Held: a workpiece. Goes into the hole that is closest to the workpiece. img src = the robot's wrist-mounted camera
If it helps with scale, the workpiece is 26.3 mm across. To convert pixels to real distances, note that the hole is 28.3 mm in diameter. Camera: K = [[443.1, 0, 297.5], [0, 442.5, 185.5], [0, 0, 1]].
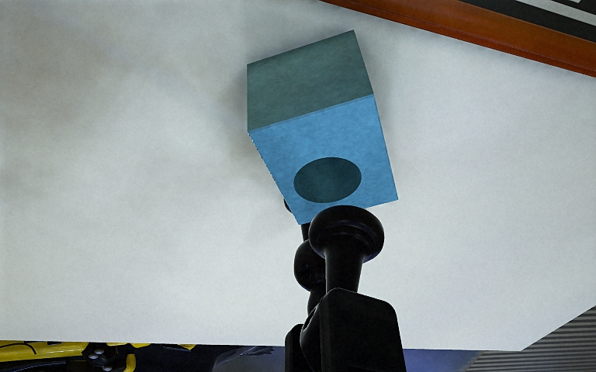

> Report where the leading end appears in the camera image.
(346, 229)
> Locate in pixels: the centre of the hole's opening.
(327, 181)
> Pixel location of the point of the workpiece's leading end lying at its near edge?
(343, 203)
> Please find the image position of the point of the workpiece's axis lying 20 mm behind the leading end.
(342, 276)
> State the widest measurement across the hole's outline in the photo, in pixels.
68 px
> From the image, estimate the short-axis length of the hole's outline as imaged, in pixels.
45 px
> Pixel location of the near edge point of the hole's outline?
(323, 157)
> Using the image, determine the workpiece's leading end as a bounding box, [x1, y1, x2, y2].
[310, 203, 384, 253]
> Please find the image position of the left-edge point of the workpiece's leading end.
(310, 230)
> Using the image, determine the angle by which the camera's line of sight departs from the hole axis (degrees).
49 degrees
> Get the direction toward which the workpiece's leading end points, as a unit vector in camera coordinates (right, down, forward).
[0.14, -0.67, 0.73]
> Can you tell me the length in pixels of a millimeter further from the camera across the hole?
1.6
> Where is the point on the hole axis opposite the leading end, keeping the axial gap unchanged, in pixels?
(338, 244)
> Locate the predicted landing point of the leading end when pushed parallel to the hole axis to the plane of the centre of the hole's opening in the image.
(334, 165)
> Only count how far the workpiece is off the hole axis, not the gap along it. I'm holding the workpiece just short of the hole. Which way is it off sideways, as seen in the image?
Right.
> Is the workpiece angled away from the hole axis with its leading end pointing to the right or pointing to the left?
Right
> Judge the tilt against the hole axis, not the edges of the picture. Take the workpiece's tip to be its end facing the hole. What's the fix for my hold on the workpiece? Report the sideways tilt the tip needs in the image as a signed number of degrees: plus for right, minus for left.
-11°
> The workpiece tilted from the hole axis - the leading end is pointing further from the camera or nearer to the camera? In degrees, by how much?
Further, 8 degrees
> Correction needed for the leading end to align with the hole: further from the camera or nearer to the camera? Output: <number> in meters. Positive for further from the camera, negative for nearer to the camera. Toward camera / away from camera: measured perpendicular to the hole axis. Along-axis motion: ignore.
0.009
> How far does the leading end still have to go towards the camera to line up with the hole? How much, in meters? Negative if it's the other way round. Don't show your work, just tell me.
-0.009
